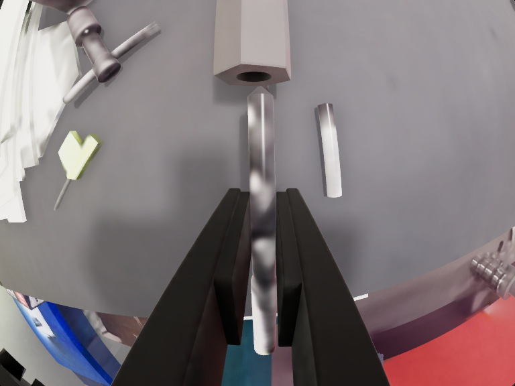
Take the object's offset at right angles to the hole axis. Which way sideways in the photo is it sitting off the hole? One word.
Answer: right

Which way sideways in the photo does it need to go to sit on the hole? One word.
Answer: left

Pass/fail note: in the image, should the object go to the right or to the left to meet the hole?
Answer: To the left
